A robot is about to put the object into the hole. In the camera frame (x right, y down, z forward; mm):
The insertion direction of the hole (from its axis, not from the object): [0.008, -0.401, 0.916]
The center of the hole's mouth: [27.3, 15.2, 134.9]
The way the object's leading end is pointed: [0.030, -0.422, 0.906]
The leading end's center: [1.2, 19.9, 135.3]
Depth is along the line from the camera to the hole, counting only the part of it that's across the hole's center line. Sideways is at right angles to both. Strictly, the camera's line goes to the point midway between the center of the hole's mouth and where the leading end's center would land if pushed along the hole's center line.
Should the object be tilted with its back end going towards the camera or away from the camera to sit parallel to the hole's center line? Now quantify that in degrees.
1° towards
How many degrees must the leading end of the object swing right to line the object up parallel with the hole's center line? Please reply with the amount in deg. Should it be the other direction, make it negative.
-1
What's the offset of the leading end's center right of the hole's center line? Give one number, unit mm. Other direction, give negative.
-26.5
